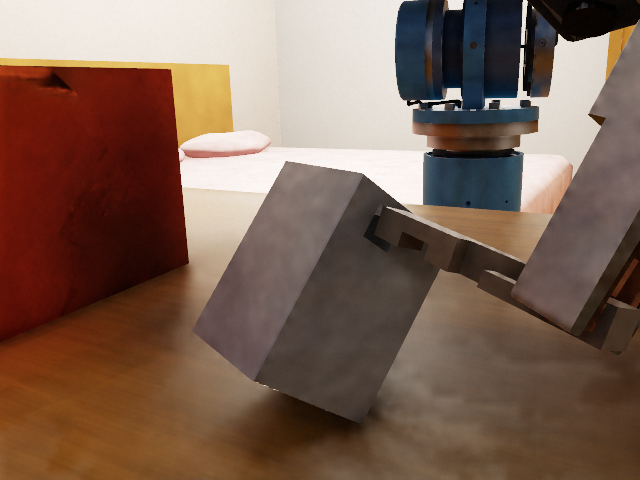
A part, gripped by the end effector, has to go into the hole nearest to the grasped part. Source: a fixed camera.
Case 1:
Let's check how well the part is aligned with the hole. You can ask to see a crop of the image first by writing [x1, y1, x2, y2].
[310, 120, 500, 310]
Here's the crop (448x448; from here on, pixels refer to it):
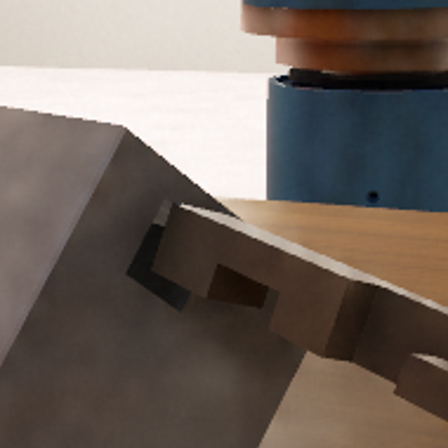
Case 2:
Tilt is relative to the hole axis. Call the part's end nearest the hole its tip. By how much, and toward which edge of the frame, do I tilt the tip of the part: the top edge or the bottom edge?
7° toward the bottom edge
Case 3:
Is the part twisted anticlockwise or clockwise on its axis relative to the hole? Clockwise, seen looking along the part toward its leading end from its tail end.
anticlockwise
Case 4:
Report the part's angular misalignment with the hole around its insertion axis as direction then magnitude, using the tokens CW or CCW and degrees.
CCW 19
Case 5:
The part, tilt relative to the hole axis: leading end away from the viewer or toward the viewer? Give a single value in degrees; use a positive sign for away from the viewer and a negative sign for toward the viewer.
1
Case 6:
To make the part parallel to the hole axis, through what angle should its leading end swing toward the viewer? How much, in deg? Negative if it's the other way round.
1
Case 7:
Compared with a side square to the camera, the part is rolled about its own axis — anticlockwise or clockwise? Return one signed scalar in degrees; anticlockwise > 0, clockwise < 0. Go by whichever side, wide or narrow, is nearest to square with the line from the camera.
10
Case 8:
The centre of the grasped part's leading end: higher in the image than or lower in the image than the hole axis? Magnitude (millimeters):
2.2 mm higher
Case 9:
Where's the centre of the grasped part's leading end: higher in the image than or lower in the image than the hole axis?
higher
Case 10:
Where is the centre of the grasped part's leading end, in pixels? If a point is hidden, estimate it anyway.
(189, 242)
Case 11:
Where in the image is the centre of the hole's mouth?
(173, 256)
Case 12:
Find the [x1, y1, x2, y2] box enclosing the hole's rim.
[125, 197, 219, 312]
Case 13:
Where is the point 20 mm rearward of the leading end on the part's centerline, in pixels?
(297, 292)
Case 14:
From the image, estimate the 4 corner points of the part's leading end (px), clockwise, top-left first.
(172, 202), (227, 214), (205, 280), (150, 270)
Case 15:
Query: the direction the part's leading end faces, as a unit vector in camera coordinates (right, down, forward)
[-0.51, -0.31, 0.80]
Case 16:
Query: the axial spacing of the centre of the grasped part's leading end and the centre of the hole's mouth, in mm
2.0
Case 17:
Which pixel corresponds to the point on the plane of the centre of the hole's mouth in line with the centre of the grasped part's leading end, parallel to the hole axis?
(179, 239)
